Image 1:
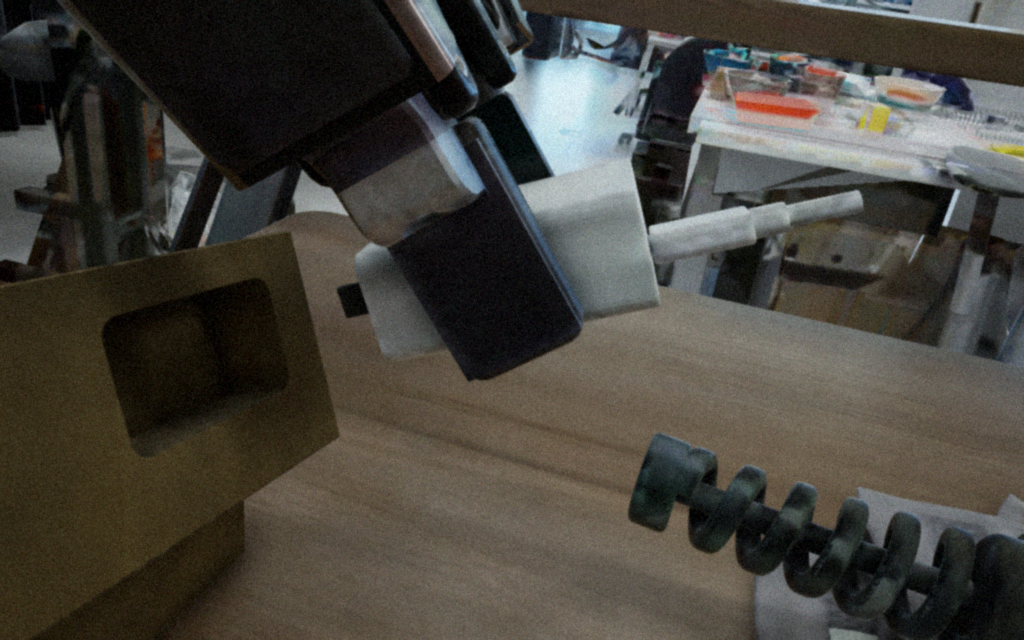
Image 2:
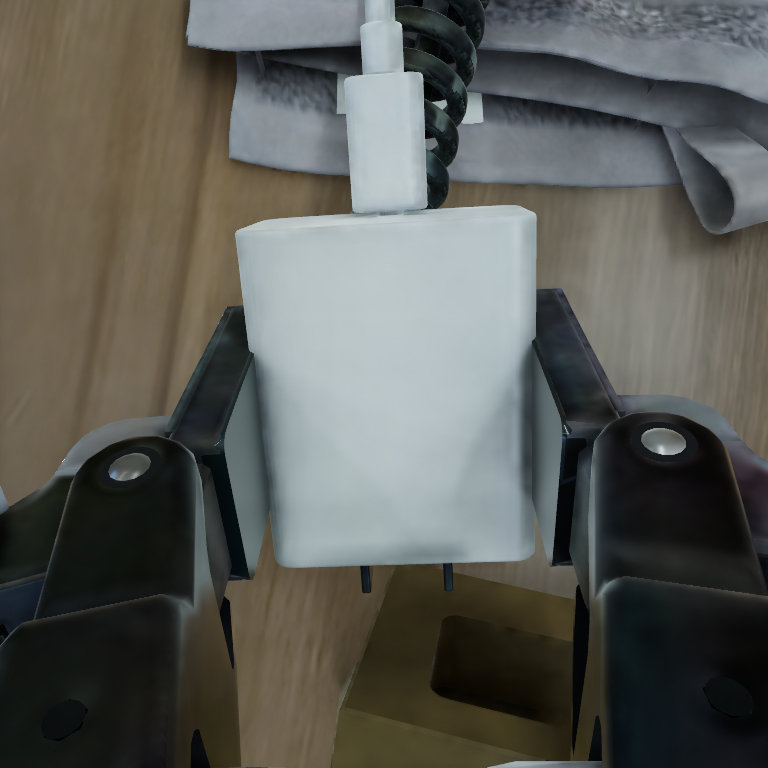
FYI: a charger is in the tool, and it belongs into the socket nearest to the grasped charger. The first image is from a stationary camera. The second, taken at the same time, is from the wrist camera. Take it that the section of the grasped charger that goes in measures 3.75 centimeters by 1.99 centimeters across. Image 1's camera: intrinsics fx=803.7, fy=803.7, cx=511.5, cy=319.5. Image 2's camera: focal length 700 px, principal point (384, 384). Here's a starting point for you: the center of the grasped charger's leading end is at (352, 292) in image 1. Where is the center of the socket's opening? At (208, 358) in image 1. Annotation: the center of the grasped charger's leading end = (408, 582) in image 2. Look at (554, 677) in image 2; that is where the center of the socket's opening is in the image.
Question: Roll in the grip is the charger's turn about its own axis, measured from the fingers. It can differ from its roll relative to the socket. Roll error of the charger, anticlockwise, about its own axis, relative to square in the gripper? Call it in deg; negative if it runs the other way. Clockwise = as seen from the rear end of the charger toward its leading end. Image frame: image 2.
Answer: -1.4

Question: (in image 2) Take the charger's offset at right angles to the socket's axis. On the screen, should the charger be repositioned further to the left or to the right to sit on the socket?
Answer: It should be repositioned further to the right.

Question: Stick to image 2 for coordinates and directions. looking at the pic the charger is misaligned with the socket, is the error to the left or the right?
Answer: to the left

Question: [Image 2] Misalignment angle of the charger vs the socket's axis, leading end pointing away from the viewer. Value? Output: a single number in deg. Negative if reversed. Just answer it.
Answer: +3.1

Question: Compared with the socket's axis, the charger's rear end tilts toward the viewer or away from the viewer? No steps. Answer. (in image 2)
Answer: toward

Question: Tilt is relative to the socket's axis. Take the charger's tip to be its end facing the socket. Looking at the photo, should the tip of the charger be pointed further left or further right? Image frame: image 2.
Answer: It should be pointed further left.

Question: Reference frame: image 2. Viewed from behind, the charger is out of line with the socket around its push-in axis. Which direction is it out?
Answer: Counterclockwise

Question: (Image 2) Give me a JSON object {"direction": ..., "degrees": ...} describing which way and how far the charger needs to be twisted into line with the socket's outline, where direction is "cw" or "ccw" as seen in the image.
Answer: {"direction": "cw", "degrees": 9.0}

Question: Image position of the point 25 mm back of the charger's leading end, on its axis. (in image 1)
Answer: (477, 263)

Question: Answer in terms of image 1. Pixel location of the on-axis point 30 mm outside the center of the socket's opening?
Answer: (361, 336)

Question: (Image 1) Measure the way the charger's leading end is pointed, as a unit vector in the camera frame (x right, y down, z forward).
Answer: [-0.96, 0.21, 0.19]

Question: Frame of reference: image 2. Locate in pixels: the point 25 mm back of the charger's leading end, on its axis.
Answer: (399, 433)

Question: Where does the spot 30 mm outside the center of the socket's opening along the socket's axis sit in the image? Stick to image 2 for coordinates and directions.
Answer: (594, 512)

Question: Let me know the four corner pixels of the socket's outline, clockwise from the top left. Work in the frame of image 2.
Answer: (443, 611), (667, 663), (695, 761), (425, 693)

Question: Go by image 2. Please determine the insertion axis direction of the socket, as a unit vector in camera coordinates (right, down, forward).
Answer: [-0.13, 0.95, 0.29]

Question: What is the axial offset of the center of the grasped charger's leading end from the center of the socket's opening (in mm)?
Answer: 14.1

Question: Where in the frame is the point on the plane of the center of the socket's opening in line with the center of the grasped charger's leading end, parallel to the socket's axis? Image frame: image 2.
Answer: (395, 656)

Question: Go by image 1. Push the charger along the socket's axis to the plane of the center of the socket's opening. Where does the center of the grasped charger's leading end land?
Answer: (291, 302)
